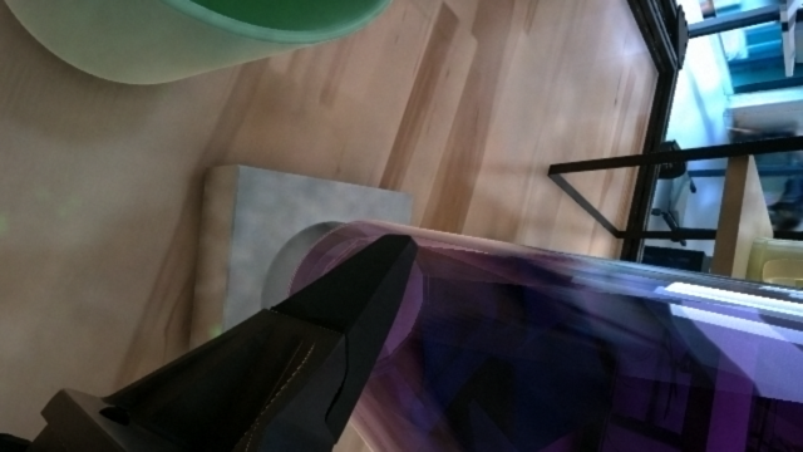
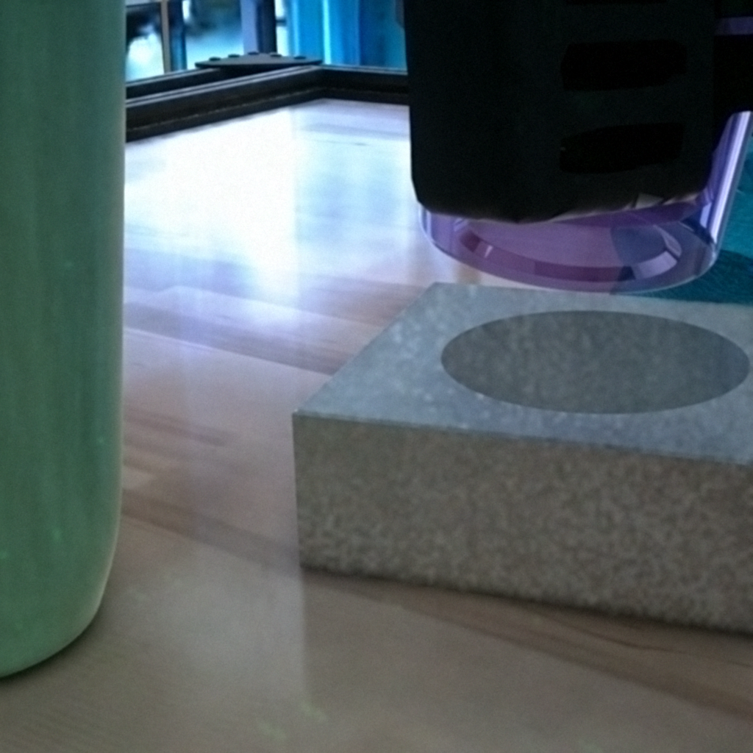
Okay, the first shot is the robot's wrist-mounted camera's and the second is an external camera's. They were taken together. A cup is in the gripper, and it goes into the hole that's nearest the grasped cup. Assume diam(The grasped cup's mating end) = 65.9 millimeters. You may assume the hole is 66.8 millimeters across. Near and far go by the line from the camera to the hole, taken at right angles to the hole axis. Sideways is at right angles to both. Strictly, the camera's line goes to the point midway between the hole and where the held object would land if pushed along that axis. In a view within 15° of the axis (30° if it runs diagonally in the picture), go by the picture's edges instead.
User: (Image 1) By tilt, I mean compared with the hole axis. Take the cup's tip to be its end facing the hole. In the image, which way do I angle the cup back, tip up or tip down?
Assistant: Tip down
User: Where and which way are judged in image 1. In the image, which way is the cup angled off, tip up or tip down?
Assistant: Tip up
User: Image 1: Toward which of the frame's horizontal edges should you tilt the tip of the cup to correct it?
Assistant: Toward the bottom edge
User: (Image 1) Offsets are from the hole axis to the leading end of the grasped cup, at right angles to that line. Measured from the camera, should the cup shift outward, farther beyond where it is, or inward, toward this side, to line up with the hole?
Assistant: Outward
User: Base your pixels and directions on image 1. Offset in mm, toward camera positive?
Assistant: 7.6 mm
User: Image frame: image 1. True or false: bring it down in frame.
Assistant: True
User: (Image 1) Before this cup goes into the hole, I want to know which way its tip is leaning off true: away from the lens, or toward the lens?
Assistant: Away from the lens
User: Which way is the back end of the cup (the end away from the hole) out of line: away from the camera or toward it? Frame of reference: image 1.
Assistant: Toward it
